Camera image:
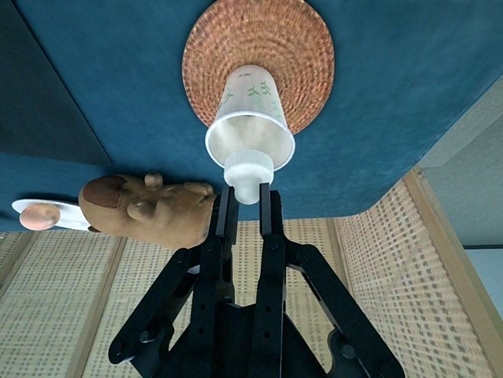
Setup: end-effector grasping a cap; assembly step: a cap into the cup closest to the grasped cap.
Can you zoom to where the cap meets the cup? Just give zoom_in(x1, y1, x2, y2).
zoom_in(150, 70, 300, 220)
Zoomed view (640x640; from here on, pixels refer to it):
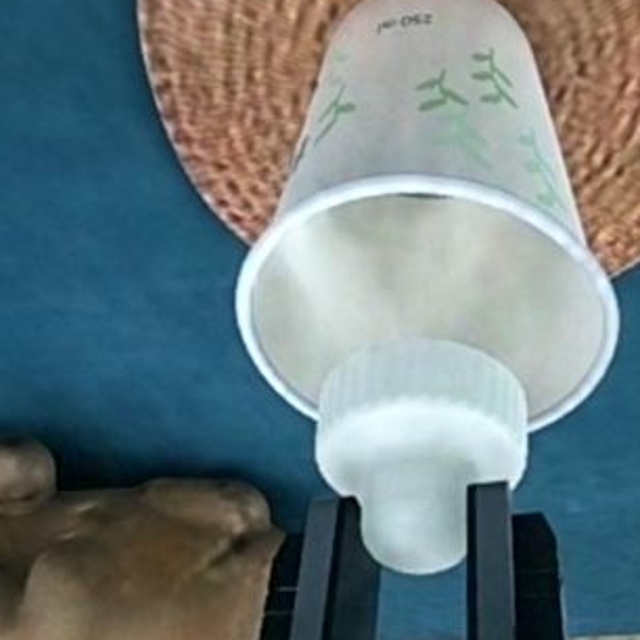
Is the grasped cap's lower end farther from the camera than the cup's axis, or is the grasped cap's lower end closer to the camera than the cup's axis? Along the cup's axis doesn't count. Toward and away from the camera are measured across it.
Farther
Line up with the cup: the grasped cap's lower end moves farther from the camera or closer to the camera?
Closer
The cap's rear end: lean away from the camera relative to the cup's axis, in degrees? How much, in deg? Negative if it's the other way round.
-1
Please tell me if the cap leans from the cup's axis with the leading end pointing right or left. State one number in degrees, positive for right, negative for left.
1
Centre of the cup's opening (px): (431, 341)
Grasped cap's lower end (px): (423, 409)
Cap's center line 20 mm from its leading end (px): (419, 499)
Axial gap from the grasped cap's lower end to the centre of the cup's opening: 14 mm
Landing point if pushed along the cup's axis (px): (424, 351)
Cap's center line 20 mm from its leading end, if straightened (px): (421, 499)
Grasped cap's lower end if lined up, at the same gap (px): (430, 399)
